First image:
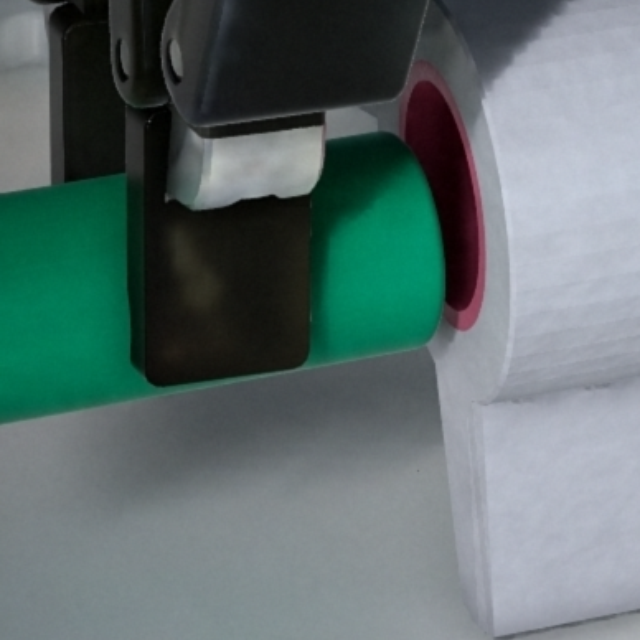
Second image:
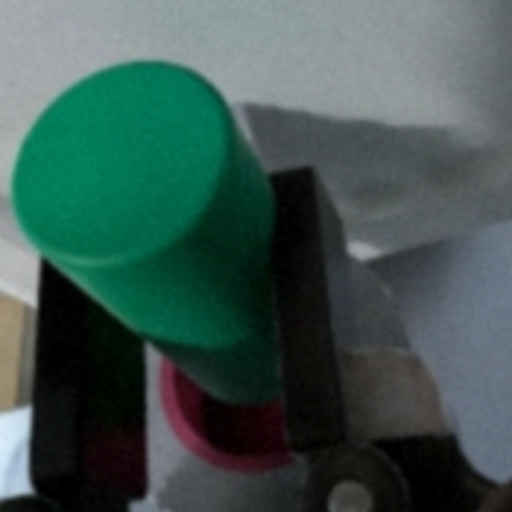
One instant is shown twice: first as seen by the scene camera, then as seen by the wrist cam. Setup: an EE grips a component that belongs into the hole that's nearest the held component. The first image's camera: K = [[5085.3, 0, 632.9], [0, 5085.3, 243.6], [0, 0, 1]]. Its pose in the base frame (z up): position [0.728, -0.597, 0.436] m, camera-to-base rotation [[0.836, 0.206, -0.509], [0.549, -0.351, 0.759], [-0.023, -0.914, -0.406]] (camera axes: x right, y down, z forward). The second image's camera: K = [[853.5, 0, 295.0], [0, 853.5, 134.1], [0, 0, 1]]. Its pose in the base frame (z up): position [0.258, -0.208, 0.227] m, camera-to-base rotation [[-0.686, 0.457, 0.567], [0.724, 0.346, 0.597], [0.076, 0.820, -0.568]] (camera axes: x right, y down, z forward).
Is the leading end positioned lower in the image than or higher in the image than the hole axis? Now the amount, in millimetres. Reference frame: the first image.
4.7 mm lower
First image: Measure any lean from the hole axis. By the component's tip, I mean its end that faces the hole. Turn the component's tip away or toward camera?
toward
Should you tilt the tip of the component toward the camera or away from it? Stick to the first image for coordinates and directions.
toward
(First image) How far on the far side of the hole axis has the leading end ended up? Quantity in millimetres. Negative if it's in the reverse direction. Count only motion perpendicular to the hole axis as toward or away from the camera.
4.2
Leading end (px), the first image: (407, 238)
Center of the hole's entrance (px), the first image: (441, 195)
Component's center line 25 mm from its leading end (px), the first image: (226, 269)
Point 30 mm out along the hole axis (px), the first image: (219, 232)
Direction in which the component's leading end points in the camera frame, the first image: [0.91, -0.16, 0.38]
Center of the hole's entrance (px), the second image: (255, 367)
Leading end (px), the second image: (258, 325)
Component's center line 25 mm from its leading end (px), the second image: (214, 271)
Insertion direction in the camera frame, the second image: [0.18, 0.55, 0.82]
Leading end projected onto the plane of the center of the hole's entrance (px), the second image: (263, 334)
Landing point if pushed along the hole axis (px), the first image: (438, 233)
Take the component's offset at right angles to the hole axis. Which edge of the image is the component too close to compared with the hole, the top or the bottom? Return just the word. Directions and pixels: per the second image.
top
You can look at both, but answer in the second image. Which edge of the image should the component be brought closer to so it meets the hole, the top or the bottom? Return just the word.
bottom
